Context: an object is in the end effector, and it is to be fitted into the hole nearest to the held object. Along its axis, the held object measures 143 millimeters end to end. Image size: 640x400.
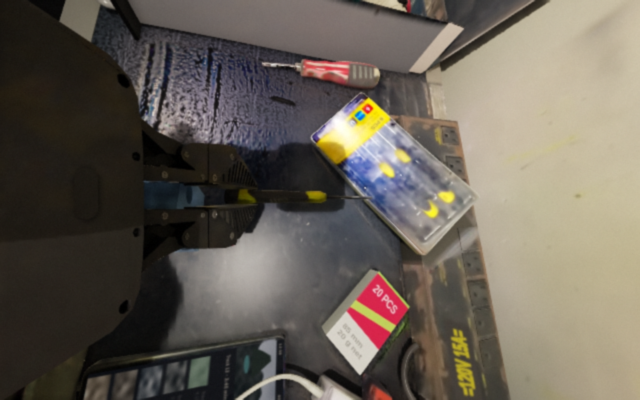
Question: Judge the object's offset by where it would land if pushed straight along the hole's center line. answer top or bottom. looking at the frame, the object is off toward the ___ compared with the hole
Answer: bottom
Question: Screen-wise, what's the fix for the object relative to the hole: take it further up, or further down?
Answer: Take it further up on the screen.
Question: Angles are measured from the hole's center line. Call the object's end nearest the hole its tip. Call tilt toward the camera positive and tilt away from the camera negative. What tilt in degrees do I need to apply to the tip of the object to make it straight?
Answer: +7°
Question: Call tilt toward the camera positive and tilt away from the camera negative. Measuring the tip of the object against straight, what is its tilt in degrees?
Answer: -7°
